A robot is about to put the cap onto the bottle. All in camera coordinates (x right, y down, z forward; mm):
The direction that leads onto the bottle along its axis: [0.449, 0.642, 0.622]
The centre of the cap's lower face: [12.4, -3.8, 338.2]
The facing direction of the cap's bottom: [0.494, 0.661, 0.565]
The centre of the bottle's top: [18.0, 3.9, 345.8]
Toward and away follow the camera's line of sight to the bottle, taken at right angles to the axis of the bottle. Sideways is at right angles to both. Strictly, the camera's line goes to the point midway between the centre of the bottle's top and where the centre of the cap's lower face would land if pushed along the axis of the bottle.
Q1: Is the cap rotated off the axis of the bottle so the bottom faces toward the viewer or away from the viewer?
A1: Toward
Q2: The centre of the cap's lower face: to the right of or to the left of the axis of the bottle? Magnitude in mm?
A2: 0.1 mm left
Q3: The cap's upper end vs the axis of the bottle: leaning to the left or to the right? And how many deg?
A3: 2° left
